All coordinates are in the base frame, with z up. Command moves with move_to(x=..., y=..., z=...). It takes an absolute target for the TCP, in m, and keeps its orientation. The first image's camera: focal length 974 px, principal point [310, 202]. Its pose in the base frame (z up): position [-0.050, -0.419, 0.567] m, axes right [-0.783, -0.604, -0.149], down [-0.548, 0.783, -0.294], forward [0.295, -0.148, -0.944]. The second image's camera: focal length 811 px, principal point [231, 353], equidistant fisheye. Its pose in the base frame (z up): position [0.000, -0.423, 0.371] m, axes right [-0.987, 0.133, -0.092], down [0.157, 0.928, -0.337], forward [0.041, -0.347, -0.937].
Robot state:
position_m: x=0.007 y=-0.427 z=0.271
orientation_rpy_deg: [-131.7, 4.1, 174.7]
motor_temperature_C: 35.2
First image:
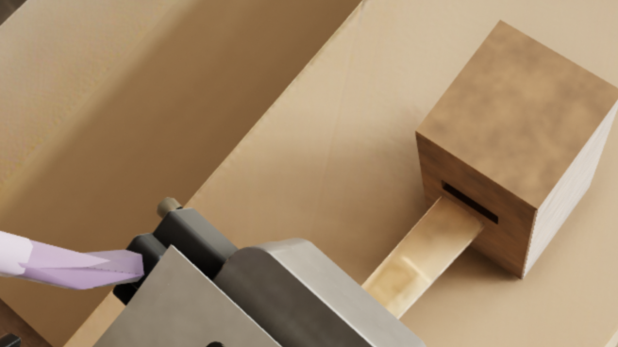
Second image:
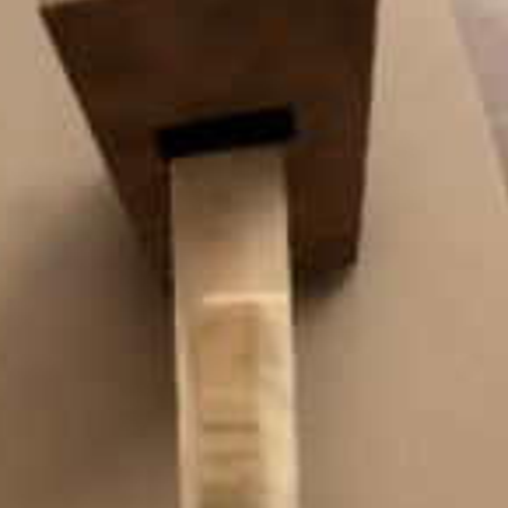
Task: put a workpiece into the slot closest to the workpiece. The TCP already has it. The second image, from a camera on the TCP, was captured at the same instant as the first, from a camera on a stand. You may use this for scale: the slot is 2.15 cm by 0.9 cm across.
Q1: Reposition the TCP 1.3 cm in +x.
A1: move_to(x=0.020, y=-0.427, z=0.271)
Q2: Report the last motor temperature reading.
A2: 35.2 C
